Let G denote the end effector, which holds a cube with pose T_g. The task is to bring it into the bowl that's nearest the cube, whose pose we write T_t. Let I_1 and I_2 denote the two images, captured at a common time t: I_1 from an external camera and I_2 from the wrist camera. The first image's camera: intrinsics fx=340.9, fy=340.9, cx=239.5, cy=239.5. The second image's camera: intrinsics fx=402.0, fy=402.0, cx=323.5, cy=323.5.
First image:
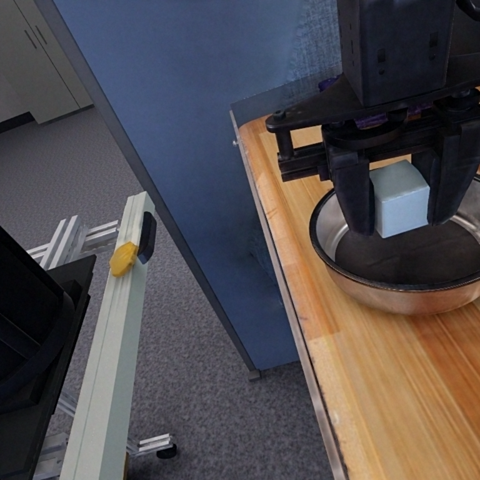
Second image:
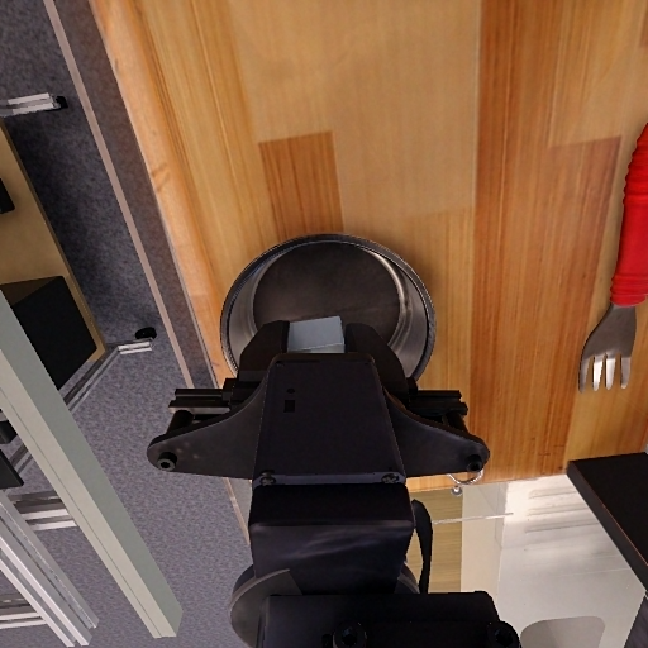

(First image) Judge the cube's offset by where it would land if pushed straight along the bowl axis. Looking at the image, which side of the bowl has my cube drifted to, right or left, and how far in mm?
Left, 4.4 mm
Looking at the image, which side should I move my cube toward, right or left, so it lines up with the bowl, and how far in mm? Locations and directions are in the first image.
Right, 4.4 mm
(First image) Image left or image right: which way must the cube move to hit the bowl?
Image right
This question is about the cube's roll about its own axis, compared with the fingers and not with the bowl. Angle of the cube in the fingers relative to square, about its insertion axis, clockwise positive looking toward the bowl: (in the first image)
-11°
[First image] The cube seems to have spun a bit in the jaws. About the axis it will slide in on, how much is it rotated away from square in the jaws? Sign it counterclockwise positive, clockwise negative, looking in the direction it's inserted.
11°
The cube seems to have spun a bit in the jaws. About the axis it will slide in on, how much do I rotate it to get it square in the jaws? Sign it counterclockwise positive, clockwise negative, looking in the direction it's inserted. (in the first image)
-11°
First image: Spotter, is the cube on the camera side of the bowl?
Yes
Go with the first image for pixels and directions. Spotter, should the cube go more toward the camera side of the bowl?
No
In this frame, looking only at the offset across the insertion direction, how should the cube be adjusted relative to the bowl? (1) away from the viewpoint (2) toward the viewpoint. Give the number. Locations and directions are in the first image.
1
